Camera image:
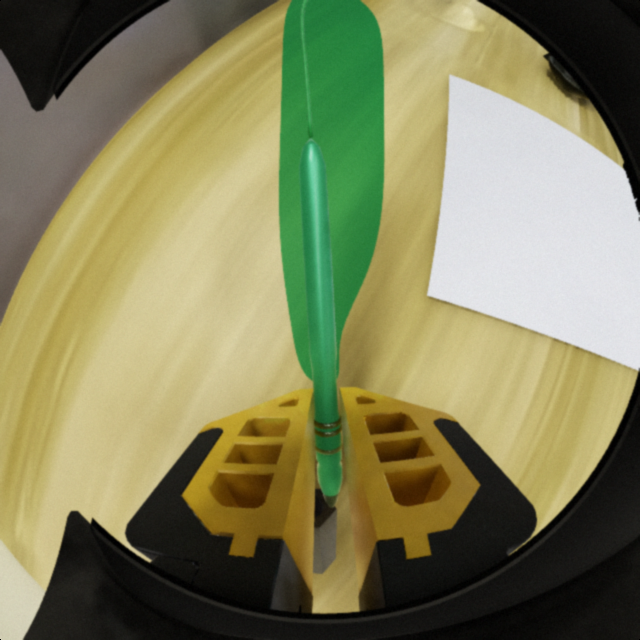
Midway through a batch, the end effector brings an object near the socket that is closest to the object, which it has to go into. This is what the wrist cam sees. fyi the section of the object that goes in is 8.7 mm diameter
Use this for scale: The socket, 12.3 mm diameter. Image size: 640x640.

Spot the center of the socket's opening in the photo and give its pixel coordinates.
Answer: [308, 506]

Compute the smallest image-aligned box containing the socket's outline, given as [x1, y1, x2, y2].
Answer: [292, 494, 323, 519]

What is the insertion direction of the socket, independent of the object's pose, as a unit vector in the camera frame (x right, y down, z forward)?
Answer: [0.03, 0.93, 0.37]

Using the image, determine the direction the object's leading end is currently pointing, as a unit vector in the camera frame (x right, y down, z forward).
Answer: [0.06, 0.98, 0.21]

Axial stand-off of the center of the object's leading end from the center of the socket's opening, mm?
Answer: 3 mm

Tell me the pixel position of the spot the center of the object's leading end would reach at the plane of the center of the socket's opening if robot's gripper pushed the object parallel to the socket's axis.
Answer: [331, 510]

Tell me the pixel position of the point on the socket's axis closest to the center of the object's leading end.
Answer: [307, 502]

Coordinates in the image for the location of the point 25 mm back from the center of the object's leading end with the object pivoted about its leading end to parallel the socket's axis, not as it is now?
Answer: [331, 465]

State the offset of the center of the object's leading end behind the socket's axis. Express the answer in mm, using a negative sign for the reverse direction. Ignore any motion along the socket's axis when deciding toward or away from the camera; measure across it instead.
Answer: -3

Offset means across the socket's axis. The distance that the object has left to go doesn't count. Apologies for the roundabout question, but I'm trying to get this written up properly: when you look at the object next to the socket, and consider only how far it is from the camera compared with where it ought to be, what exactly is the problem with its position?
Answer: It's too close to the camera

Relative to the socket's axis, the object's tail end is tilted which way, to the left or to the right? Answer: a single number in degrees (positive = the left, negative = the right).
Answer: +1.3

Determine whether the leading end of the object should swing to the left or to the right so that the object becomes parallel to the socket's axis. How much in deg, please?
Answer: 1.3 deg left

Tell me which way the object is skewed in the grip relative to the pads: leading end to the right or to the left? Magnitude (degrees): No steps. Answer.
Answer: 0.0 deg

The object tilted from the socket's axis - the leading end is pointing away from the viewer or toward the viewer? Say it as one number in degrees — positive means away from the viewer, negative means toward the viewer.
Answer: -9.6

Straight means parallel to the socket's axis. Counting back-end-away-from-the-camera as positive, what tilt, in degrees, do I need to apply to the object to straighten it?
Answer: -9.6 degrees
